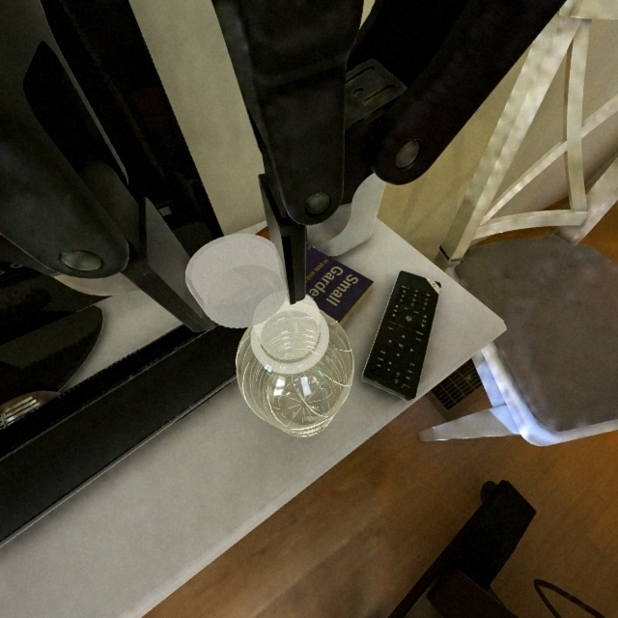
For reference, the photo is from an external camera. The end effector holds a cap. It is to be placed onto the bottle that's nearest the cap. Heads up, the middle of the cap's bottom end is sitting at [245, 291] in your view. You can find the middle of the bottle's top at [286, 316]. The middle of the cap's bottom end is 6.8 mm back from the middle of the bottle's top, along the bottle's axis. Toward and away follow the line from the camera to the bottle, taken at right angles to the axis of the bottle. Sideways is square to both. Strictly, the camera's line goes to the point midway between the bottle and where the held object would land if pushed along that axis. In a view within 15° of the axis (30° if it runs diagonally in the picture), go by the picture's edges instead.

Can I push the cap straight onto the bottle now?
Not yet. Tilt the cap's rear end 2 deg towards the camera, pivoting on its lower end. Shift the cap 10.7 mm right and 10.8 mm towards the camera. Then guide it straight on.

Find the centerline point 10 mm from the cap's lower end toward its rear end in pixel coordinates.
[237, 271]

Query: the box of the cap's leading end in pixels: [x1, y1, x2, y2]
[202, 261, 287, 328]

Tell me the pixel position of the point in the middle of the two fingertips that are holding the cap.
[248, 293]

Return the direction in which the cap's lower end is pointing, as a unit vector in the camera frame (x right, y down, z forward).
[0.03, 0.55, 0.83]

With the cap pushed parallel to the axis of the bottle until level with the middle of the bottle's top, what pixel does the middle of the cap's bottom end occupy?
[250, 302]

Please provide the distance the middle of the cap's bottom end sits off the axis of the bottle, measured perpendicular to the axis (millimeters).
15.1
